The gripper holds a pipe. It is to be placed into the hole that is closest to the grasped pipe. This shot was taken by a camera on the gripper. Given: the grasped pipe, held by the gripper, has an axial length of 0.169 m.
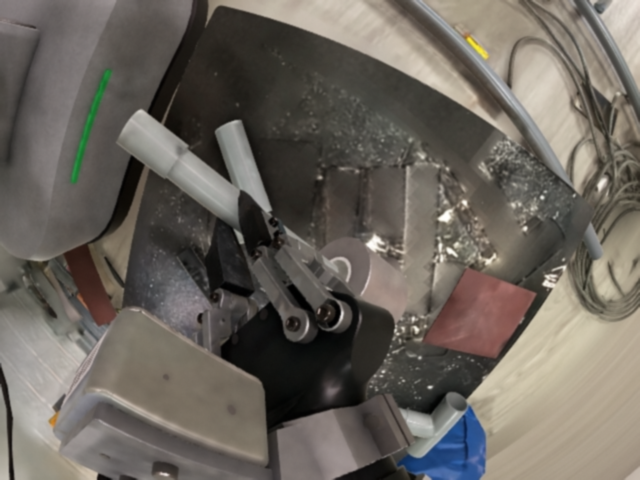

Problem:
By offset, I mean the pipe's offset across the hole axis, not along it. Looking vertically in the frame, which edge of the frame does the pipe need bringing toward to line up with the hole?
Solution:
The top edge

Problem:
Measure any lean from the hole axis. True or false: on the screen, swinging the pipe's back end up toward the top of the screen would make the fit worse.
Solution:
True

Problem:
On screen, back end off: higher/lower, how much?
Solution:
Higher, 4.2°

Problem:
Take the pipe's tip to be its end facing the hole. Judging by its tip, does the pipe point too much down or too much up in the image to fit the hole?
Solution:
down

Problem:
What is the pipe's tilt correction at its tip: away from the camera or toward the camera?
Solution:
The tip needs 9.0° away from the camera.
